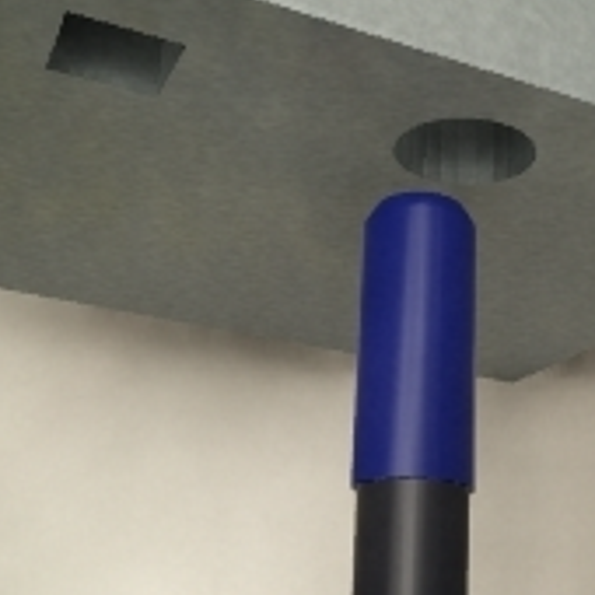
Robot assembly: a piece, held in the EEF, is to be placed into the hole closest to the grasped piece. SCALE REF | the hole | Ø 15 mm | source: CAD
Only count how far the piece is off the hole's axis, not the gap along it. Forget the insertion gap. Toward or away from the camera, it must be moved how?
Away from the camera

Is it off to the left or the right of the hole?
left

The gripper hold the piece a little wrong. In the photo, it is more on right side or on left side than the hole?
Left side
